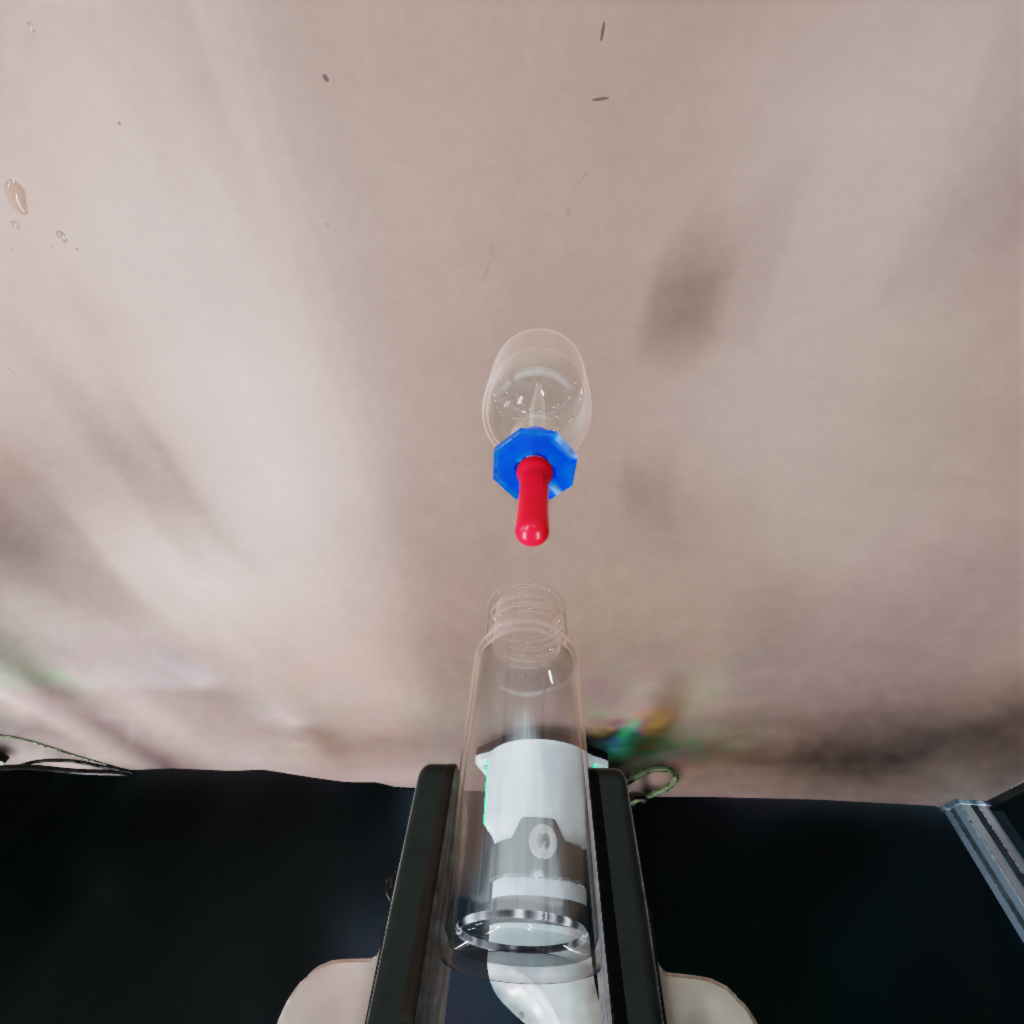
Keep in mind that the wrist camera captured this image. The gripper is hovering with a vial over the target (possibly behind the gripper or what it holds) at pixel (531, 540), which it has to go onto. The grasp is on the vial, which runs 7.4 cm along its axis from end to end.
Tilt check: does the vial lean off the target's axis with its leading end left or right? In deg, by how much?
left, 1°
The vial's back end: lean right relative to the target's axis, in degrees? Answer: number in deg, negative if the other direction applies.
+1
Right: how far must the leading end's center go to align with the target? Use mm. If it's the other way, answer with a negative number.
0
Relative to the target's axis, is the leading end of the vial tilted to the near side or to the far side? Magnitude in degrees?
far side, 7°
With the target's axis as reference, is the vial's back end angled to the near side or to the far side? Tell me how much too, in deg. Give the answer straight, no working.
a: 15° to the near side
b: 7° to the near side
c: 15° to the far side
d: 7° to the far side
b
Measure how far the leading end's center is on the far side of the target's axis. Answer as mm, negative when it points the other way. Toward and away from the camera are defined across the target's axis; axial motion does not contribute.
-6
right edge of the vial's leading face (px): (566, 609)
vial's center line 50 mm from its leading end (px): (523, 794)
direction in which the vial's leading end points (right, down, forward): [0.04, -0.56, 0.83]
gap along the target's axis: 34 mm
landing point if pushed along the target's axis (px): (530, 528)
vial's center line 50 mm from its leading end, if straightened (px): (517, 804)
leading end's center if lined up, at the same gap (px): (527, 620)
